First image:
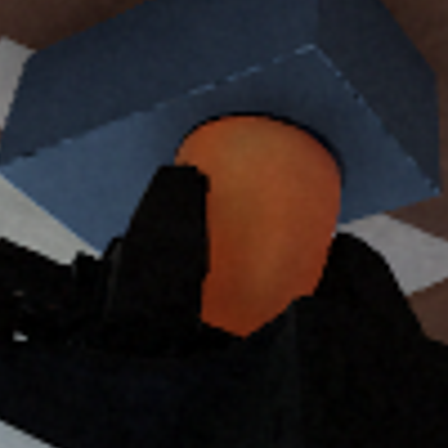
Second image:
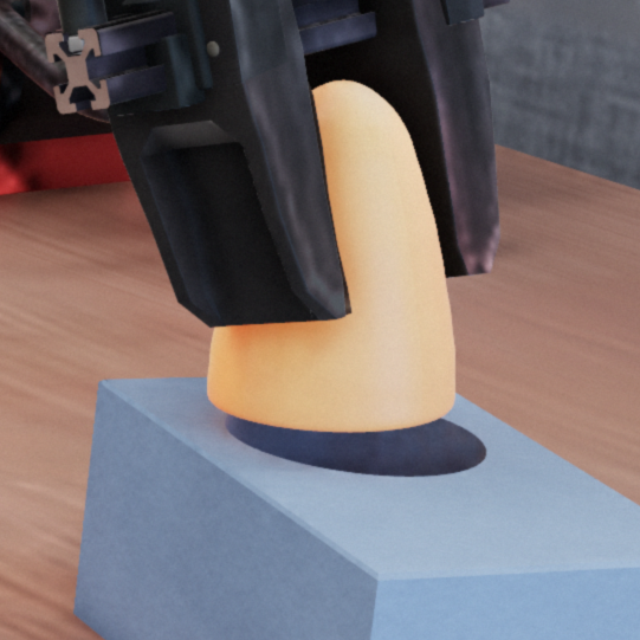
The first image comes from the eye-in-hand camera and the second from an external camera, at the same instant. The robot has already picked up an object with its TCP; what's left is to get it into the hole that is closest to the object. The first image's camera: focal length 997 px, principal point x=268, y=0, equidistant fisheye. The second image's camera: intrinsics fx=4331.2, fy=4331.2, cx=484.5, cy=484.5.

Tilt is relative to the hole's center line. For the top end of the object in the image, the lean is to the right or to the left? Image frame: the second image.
left
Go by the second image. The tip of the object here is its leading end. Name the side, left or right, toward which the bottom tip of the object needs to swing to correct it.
left
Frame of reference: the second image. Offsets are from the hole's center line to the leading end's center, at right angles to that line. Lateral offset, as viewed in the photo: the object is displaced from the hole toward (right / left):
Left
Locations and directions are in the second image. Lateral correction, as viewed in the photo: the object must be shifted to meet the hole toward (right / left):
Right
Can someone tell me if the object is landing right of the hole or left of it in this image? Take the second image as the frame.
It's landing left of it.
